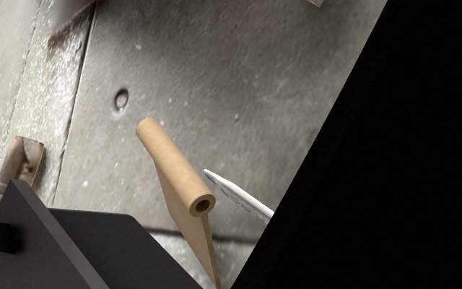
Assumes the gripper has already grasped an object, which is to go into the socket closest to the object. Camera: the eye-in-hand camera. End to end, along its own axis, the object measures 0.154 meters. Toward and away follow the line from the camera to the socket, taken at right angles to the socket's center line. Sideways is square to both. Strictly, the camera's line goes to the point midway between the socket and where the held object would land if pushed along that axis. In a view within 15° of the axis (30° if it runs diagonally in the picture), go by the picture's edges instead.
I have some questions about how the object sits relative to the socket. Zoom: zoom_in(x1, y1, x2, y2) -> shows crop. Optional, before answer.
zoom_in(130, 110, 280, 260)
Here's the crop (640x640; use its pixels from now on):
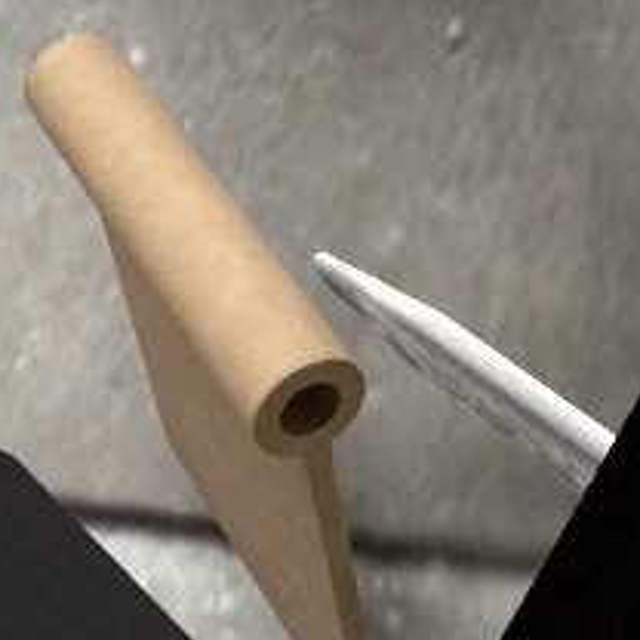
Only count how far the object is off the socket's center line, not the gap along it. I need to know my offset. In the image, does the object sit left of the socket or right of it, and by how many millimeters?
Right of it, 8.4 mm
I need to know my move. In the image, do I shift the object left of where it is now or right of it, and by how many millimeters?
Left of it, 8.4 mm
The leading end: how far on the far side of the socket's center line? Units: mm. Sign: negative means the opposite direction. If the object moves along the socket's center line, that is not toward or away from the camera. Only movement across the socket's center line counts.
-17.5
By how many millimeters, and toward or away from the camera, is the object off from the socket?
17.5 mm toward the camera.
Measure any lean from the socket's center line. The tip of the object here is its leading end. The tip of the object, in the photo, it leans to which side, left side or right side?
left
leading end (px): (318, 262)
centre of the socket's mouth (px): (310, 409)
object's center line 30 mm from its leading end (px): (571, 444)
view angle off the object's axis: 54 deg
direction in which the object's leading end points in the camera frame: [-0.69, -0.44, 0.58]
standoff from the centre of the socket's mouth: 1.5 mm
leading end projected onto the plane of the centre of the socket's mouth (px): (310, 251)
